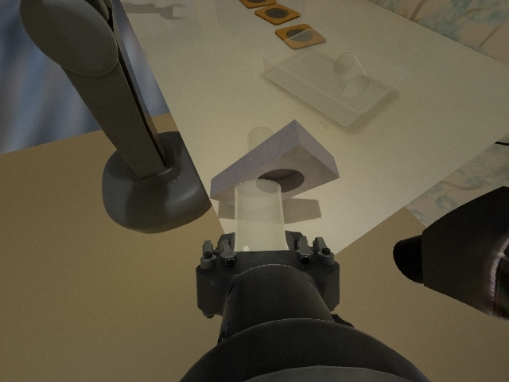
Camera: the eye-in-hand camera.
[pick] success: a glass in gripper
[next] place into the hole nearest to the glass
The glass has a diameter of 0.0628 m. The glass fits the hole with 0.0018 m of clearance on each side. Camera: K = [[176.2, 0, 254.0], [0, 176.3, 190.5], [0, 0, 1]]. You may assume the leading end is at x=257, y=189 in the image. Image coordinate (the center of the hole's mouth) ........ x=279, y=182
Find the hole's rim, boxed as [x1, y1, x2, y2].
[255, 168, 304, 193]
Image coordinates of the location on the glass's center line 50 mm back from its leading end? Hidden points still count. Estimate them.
x=259, y=225
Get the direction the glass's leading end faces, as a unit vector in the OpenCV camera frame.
[-0.04, -0.92, 0.39]
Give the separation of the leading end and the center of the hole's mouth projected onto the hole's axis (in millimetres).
6.9 mm
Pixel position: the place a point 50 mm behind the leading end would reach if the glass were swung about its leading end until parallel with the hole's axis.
x=259, y=224
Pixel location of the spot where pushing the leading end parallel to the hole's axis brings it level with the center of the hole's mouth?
x=257, y=184
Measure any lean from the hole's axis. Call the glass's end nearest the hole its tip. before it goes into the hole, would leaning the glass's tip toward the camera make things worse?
yes
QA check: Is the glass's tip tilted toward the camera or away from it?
The tip is tilted 4° toward the camera.
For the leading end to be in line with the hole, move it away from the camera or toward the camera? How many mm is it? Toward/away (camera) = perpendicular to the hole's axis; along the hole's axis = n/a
Hard to tell from this view: probably between 3.0 mm toward and 9.0 mm away. A closer look or another angle would help.
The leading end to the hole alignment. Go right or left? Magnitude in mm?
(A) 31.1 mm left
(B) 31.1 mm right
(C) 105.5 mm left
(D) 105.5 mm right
B
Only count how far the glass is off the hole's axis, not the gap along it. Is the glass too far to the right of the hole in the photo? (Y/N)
N
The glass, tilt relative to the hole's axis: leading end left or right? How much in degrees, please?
right, 1°
